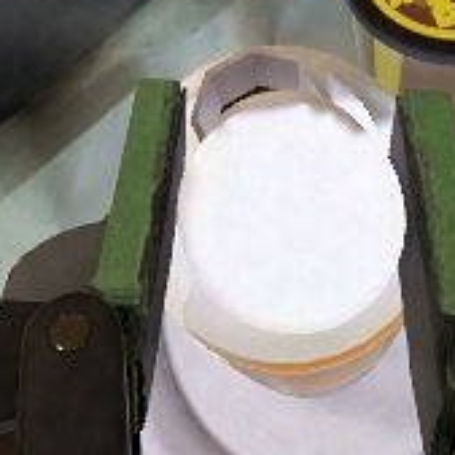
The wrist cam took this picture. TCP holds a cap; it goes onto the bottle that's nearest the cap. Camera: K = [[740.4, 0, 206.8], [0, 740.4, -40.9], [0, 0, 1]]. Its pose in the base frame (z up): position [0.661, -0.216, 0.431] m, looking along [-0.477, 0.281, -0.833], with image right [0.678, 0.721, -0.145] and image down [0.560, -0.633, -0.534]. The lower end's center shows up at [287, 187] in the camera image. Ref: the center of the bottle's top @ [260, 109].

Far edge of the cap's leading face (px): [264, 91]
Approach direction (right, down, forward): [0.14, 0.53, 0.83]
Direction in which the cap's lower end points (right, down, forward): [0.09, 0.08, 0.99]
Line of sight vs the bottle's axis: 22°
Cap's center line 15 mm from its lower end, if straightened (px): [281, 160]
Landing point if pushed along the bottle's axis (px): [289, 200]
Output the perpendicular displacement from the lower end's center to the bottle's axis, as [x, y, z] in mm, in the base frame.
[-15.8, 8.6, 0.0]
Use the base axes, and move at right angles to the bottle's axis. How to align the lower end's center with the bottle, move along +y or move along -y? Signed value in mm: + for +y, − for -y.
8.6
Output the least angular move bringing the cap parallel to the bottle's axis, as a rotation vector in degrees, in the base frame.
[-17, -22, 0]
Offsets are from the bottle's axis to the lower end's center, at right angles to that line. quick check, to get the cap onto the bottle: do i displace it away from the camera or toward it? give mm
away from the camera, 17.9 mm
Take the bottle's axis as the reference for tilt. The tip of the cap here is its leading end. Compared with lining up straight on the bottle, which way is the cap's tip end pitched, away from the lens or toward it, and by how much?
Away from the lens, 28°
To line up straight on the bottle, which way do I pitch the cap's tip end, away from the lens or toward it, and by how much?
Toward the lens, 28°
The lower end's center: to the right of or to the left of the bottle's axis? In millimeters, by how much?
1.7 mm right
